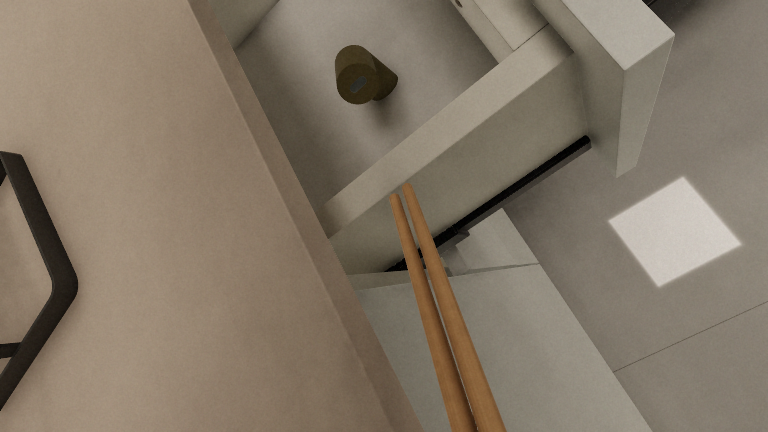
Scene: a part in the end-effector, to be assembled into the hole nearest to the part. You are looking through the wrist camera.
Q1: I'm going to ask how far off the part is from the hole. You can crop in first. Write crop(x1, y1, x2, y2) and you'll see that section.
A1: crop(230, 0, 520, 290)
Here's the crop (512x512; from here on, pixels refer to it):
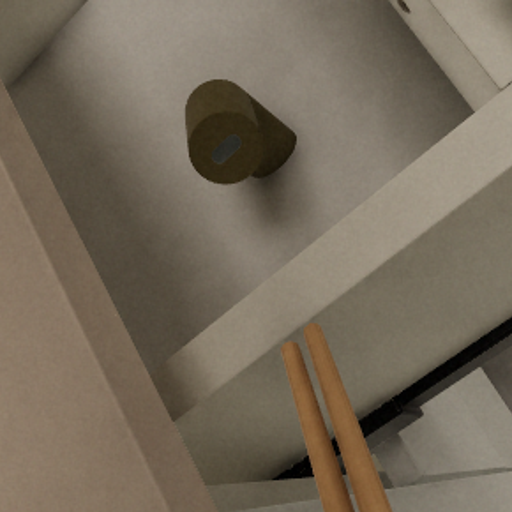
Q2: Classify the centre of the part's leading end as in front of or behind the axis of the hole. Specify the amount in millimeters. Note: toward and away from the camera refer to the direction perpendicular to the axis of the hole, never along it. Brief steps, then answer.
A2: Leading end at (300, 338), hole at (226, 149)
Gap along the axis ≈ 148.2 mm
Pushed straight in, it lands at (243, 129)
Its miss has a component of 15.2 px toward the viewer
Scale that way ≈ 2.43 px/mm
Offset = 15.2 / 2.43 = 6.3 mm
=> in front, 6.3 mm
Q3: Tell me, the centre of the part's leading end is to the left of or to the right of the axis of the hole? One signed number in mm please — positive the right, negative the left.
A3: 8.9
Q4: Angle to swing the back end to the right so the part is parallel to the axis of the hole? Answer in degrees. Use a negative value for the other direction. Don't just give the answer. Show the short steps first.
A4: Leading end at (300, 338)
50 mm back along its center line: (347, 481)
If it were straight, that would be at (339, 482)
The difference has a component of 7.7 px to the right
At about 5.08 px/mm, that's 7.7 / 5.08 = 1.5 mm
Its back end leans asin(1.5 / 50) = 2° that way, so its leading end points to the left
=> -2
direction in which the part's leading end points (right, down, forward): [-0.15, -0.61, 0.78]
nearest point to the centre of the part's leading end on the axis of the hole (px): (270, 365)
